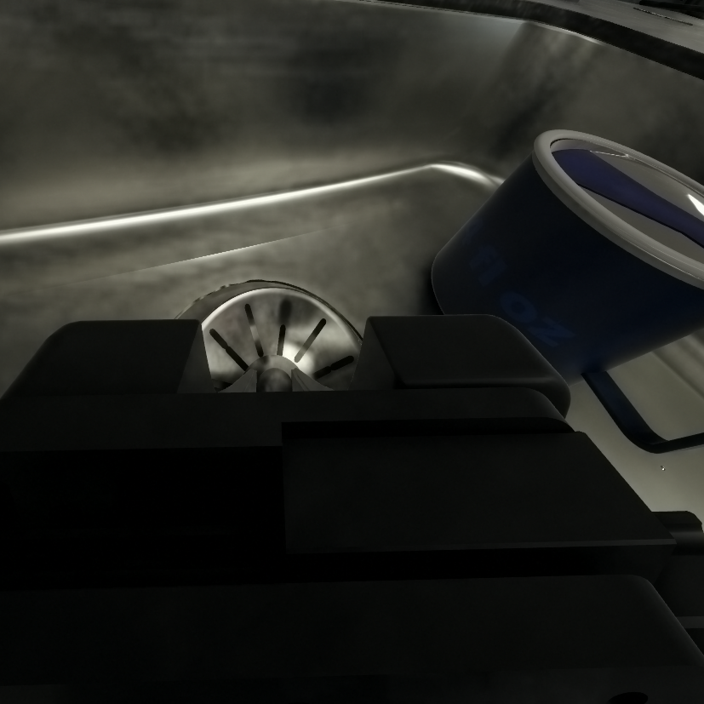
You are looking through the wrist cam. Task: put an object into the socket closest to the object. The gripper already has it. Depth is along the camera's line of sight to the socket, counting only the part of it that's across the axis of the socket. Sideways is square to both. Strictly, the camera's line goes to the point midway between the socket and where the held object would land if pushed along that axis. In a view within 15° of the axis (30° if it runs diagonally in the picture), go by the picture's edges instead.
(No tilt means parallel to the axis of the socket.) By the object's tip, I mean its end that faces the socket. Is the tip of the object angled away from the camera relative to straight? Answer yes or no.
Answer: yes
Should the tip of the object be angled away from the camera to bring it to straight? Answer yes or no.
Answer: no
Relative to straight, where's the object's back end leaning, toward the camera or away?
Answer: It's leaning toward the camera.
